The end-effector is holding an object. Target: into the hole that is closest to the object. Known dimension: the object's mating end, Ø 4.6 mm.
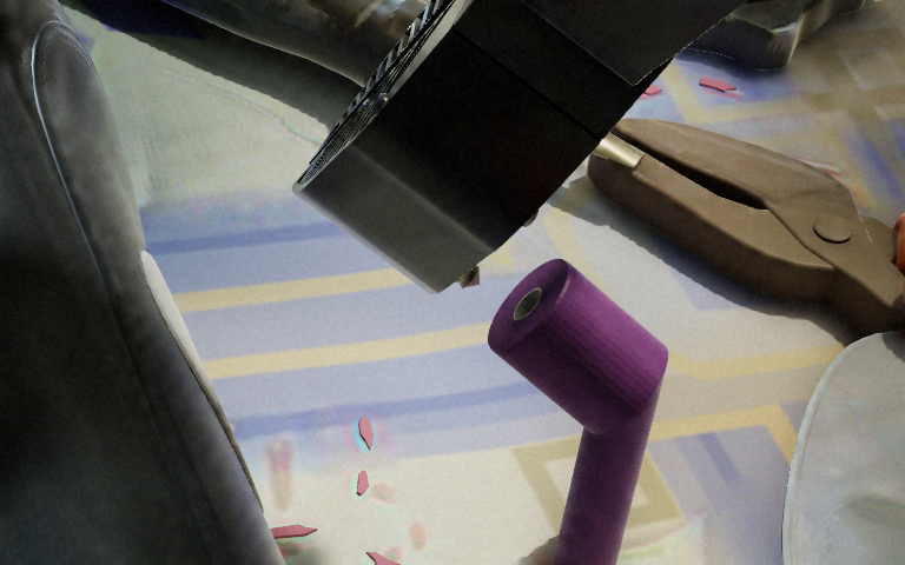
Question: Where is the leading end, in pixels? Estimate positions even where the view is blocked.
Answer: [479, 284]

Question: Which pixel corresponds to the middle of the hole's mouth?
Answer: [527, 304]

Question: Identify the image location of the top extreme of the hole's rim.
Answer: [539, 289]

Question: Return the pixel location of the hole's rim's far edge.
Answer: [522, 299]

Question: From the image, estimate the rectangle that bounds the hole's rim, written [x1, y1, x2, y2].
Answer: [514, 289, 540, 318]

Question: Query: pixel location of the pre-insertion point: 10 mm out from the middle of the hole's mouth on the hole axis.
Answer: [483, 267]

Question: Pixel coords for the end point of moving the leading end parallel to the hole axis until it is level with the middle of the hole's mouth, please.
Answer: [515, 314]

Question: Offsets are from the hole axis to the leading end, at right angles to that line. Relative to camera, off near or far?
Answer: Far

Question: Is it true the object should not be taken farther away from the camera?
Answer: Yes
